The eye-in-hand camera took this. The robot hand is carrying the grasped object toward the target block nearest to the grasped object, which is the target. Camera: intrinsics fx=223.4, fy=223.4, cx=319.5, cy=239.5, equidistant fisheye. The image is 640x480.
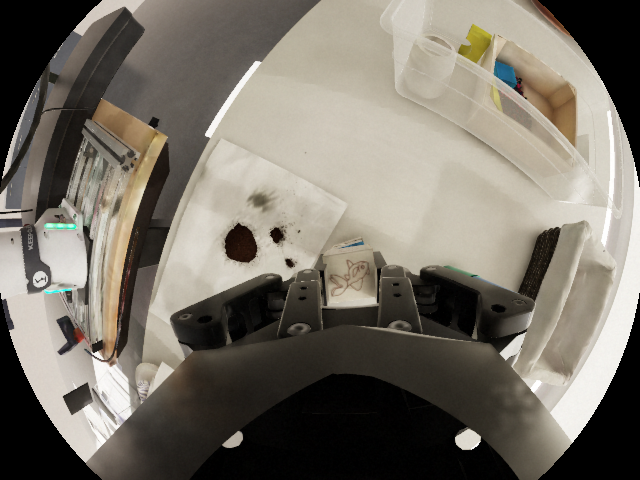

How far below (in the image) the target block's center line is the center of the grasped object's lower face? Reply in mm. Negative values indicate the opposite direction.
-0.2
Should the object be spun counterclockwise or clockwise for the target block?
Counterclockwise
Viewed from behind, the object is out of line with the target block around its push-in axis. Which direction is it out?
Clockwise
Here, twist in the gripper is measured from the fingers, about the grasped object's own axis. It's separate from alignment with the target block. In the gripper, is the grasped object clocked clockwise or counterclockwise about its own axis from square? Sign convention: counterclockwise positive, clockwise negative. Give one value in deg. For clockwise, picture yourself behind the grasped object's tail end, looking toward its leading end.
6
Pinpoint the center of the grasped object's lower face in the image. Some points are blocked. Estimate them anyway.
(350, 267)
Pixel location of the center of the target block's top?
(350, 263)
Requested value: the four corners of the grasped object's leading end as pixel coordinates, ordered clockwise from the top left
(326, 250), (368, 243), (373, 283), (333, 289)
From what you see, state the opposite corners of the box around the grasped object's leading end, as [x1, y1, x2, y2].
[326, 243, 373, 289]
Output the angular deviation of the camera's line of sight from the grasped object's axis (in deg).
11°
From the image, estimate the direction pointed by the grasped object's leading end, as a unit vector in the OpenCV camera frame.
[0.13, -0.08, 0.99]
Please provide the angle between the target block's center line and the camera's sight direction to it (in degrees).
9°
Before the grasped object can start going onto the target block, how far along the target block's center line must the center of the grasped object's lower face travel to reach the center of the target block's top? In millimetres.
Can't tell exactly when looking along the axis: probably 6 to 24 mm. A look from the side would help.
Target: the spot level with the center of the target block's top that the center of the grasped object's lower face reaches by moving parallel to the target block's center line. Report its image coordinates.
(350, 263)
